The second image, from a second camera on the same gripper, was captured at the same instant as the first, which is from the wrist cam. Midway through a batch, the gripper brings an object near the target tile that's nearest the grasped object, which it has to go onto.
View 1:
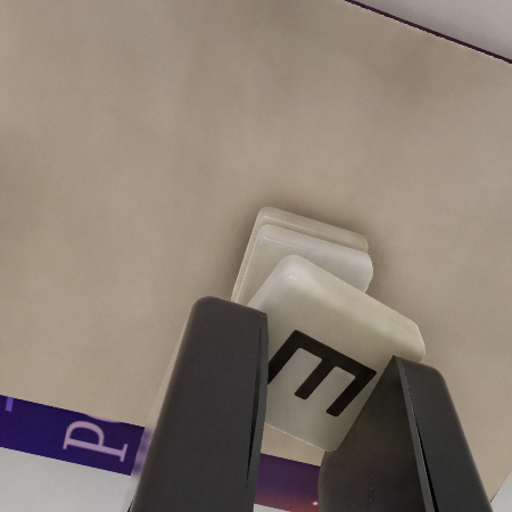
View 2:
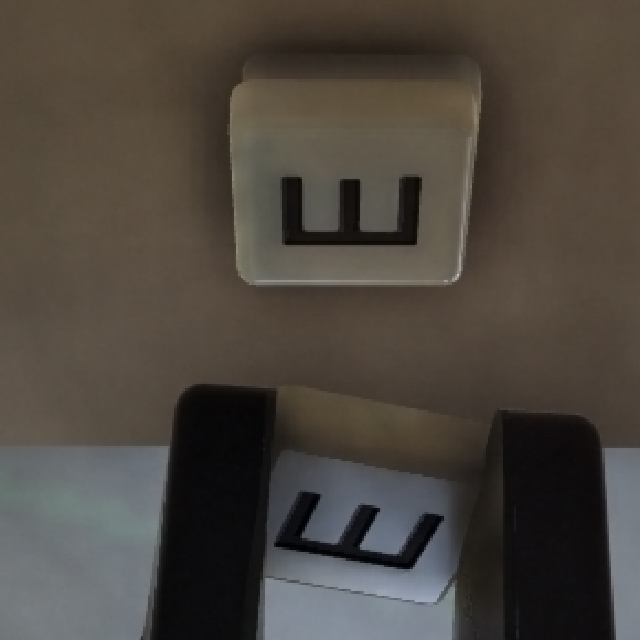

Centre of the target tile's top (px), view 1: (300, 302)
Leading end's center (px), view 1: (311, 345)
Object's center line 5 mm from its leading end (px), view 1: (313, 374)
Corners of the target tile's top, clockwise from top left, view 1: (258, 234), (378, 269), (336, 362), (225, 334)
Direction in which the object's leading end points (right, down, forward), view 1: [-0.06, -0.43, 0.90]
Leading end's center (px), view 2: (363, 476)
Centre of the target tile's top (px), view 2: (351, 211)
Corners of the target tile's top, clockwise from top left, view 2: (226, 121), (480, 122), (463, 291), (236, 291)
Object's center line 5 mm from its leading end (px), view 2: (362, 531)
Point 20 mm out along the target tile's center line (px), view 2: (354, 407)
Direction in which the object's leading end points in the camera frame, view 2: [0.03, -0.79, 0.61]
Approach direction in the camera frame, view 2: [0.00, -0.79, 0.62]
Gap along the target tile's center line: 21 mm
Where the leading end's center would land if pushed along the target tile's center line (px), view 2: (360, 276)
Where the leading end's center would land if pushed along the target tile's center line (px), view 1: (310, 261)
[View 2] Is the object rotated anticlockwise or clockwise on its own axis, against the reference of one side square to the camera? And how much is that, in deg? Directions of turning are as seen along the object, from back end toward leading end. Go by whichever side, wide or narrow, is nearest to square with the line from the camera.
Clockwise, 16°
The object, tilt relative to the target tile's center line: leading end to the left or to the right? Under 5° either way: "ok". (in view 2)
ok
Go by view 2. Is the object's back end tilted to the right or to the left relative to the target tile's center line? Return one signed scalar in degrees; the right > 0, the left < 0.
-2
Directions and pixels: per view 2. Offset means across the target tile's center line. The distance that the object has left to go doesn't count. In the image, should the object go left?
Yes
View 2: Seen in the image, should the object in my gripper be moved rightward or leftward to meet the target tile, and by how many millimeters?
Leftward, 1 mm
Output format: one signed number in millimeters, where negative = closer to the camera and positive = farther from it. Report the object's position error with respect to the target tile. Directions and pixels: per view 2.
8
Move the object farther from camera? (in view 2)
No
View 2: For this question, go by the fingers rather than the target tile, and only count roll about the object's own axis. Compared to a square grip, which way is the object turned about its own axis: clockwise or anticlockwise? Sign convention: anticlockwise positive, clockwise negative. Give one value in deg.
-12
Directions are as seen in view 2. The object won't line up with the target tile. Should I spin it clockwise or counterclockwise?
Spin it 16° counterclockwise.
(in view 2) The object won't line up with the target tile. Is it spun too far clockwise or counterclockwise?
It's spun 16° too far clockwise.
